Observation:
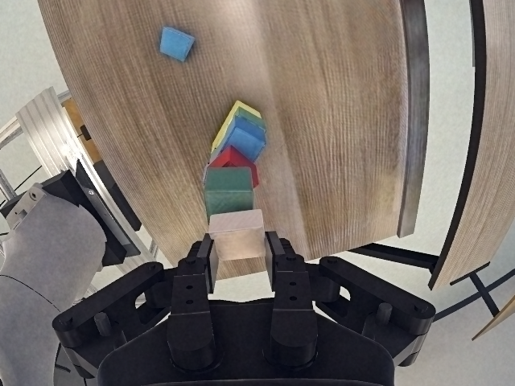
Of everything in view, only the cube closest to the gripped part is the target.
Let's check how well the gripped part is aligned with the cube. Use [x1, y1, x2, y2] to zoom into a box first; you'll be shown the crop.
[160, 150, 290, 280]
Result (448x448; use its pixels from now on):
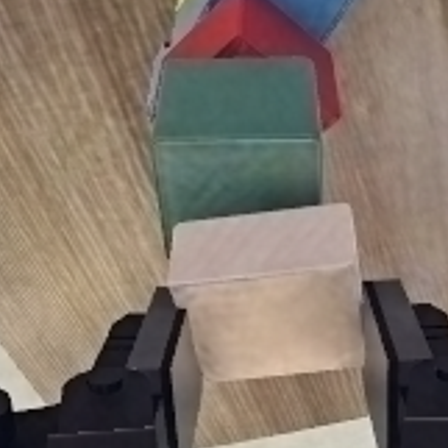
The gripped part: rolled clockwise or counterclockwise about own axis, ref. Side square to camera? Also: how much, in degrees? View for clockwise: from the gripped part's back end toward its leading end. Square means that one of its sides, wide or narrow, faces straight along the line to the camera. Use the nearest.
9.1° counterclockwise
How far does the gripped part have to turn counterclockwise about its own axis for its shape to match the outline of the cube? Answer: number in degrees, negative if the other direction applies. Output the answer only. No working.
-7.9
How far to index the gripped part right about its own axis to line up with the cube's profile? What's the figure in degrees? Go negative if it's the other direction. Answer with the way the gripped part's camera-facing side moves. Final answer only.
7.9
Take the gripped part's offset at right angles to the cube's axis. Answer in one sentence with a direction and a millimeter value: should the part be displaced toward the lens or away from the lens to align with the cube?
It should be displaced 8 mm toward the lens.
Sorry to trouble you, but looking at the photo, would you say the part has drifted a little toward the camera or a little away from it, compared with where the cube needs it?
away
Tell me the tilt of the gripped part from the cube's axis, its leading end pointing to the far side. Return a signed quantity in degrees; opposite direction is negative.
-6.0
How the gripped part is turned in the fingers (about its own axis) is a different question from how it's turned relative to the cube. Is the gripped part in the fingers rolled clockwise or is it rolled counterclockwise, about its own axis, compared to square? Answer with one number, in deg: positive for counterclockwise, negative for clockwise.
7.8
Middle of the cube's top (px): (240, 205)
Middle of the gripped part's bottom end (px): (273, 265)
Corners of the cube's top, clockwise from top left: (148, 141), (323, 135), (323, 262), (166, 267)
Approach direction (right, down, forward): [-0.08, -0.57, 0.82]
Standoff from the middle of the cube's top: 7 mm
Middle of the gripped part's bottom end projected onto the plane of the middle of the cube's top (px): (272, 238)
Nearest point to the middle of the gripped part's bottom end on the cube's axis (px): (239, 231)
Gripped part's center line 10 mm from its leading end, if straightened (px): (274, 304)
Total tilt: 6.0°
